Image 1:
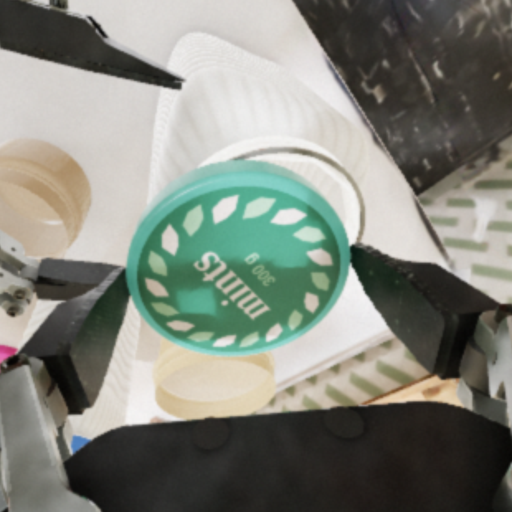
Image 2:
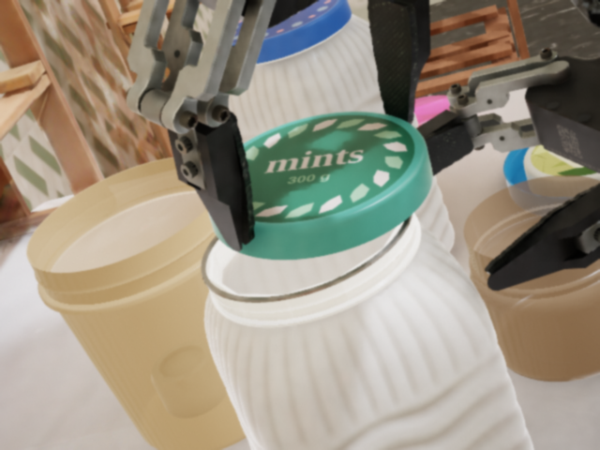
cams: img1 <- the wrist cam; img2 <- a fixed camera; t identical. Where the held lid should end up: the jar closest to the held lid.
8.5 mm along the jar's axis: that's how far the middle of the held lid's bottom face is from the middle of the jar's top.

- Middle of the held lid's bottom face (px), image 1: (235, 266)
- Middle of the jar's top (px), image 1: (266, 246)
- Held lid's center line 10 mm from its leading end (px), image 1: (238, 280)
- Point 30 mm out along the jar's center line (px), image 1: (283, 294)
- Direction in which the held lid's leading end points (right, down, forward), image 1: [-0.05, -0.59, 0.80]
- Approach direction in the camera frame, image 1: [-0.08, -0.67, 0.74]
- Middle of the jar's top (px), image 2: (304, 232)
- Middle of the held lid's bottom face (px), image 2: (320, 193)
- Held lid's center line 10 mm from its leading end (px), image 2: (314, 171)
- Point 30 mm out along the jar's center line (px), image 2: (278, 165)
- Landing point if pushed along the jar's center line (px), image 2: (327, 211)
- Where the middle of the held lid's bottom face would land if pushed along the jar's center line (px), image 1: (233, 254)

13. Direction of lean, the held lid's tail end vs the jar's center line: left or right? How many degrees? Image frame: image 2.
Right, 5°

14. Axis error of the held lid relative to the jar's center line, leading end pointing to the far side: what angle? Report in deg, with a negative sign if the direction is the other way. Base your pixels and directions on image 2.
4

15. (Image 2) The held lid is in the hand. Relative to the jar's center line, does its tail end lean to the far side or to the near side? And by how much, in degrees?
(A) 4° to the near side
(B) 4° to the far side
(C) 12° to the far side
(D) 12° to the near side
A

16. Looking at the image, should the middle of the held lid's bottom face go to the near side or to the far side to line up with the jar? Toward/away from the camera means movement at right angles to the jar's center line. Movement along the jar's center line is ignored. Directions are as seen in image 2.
Near side

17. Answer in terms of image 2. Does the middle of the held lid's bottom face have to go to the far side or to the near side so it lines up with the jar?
Near side
